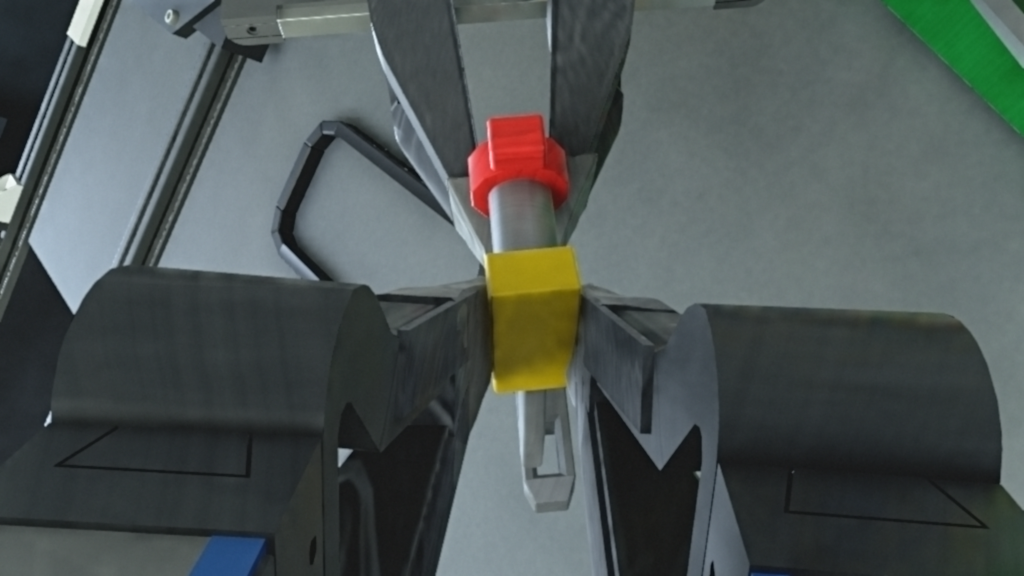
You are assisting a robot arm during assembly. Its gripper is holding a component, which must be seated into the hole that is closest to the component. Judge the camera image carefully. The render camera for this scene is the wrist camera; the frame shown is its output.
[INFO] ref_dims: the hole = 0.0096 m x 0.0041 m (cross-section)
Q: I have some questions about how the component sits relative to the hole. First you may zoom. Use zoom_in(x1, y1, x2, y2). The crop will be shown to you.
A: zoom_in(420, 376, 620, 576)
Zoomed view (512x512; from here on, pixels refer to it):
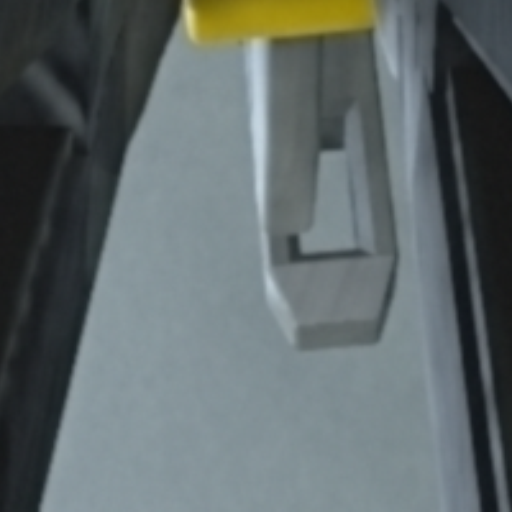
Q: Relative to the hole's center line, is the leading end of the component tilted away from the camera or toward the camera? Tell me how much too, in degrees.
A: Toward, 13°
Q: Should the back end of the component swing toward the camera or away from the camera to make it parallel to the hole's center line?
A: Toward
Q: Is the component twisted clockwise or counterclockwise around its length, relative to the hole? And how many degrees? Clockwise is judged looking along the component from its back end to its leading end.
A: Counterclockwise, 2°
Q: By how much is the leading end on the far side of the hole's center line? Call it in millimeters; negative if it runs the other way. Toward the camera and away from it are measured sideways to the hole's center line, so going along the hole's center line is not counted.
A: -3.6
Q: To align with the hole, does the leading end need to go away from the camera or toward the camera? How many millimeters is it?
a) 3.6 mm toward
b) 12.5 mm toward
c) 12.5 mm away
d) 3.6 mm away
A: d
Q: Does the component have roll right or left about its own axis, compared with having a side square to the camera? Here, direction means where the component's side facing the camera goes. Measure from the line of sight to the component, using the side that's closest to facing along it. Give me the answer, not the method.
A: Right
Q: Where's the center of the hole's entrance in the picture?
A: (324, 179)
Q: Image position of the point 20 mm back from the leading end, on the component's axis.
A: (286, 38)
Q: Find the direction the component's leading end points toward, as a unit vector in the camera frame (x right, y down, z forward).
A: [0.01, 0.65, 0.76]
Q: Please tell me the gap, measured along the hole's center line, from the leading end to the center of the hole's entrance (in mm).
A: 4.0 mm
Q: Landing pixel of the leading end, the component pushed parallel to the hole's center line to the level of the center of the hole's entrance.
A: (285, 230)
